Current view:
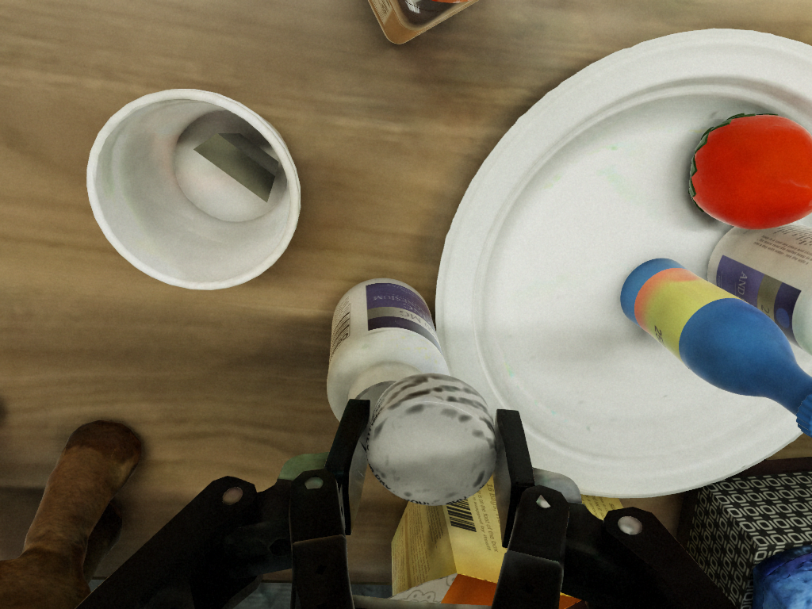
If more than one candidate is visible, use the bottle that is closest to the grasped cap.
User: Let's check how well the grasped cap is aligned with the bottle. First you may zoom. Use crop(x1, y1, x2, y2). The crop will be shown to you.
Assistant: crop(280, 250, 540, 510)
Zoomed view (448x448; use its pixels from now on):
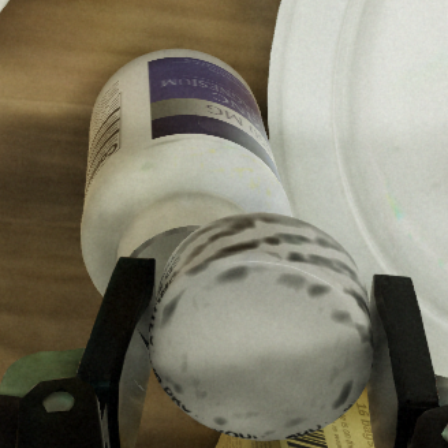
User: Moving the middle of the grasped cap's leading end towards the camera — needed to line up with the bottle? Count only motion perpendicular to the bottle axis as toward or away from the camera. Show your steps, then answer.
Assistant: Leading end at [263, 297], bottle at [194, 295]
Gap along the axis ≈ 6.7 mm
Pushed straight on, it lands at [258, 277]
Its miss has a component of 6.3 px towards the camera
Scale that way ≈ 4.36 px/mm
Offset = 6.3 / 4.36 = 1.4 mm
=> no
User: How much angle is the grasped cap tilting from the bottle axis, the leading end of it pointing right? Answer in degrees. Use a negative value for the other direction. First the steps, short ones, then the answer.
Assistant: Leading end at [263, 297]
10 mm back along its center line: [260, 329]
If it were straight, that would be at [270, 329]
The difference has a component of 9.6 px left
At about 5.61 px/mm, that's 9.6 / 5.61 = 1.7 mm
Its back end leans asin(1.7 / 10) = 10° that way, so its leading end points right
=> 10
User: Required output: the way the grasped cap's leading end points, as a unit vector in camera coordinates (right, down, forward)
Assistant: [0.09, -0.38, 0.92]
